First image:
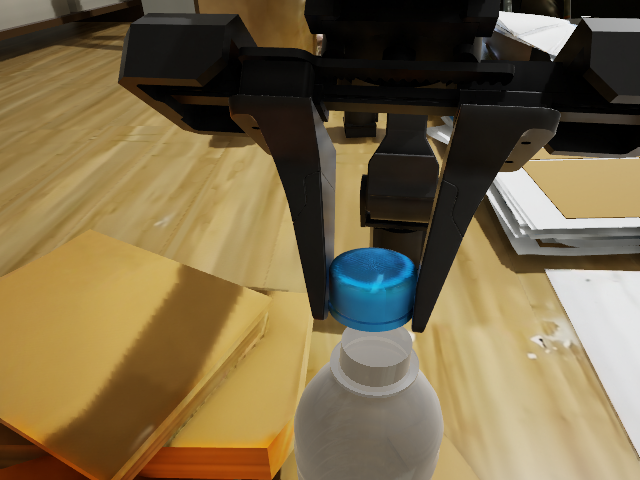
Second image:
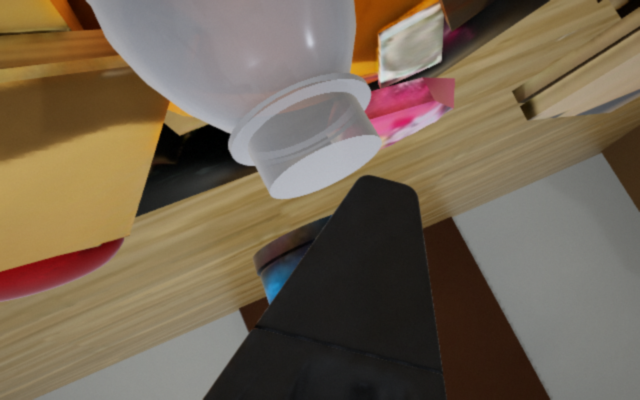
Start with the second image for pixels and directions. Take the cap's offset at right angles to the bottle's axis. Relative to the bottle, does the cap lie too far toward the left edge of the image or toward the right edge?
It lies too far toward the left edge.
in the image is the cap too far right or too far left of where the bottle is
too far left
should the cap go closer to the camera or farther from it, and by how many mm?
closer to the camera, 1 mm
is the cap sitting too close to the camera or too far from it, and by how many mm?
too far from the camera, 1 mm
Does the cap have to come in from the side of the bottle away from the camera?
Yes
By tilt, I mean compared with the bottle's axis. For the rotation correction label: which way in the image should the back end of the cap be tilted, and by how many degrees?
Right, 5°
